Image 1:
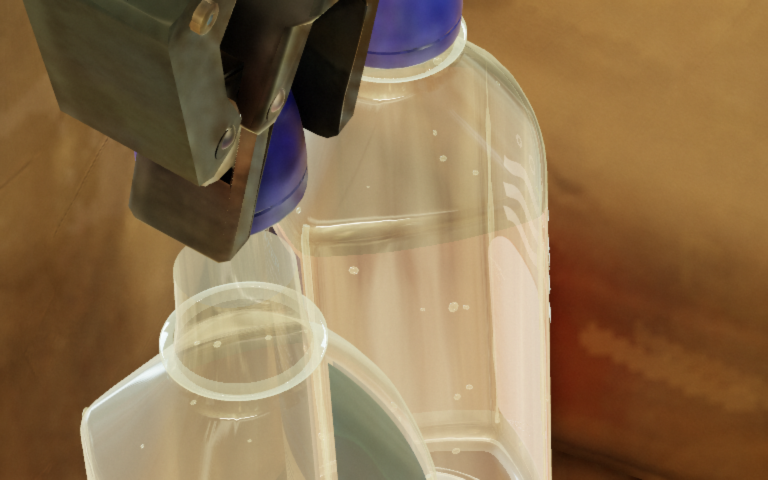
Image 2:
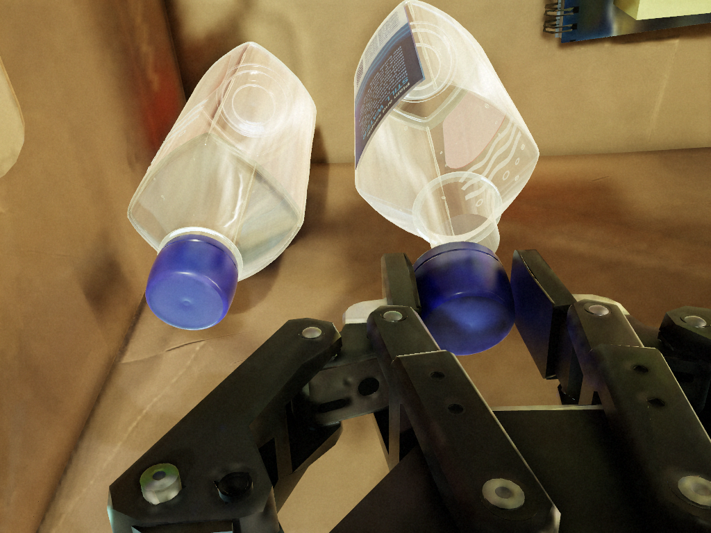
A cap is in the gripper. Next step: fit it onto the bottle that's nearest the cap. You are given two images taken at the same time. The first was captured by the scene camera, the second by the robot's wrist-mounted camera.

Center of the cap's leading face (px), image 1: [227, 190]
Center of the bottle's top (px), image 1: [234, 266]
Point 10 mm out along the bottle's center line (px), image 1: [230, 225]
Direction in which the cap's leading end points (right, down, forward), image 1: [0.11, 0.76, 0.64]
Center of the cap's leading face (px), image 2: [454, 275]
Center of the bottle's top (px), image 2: [465, 242]
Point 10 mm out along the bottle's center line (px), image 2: [470, 261]
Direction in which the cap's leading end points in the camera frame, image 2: [-0.02, -0.67, 0.74]
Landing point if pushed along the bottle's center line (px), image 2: [449, 250]
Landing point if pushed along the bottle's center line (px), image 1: [234, 244]
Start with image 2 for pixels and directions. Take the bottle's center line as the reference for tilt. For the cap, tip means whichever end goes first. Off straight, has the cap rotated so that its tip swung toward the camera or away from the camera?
Toward the camera
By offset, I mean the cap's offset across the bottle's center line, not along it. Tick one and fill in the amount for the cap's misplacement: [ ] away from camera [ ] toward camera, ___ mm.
Away from camera, 1.8 mm
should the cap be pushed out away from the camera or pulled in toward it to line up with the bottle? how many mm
pulled in toward the camera, 1.8 mm
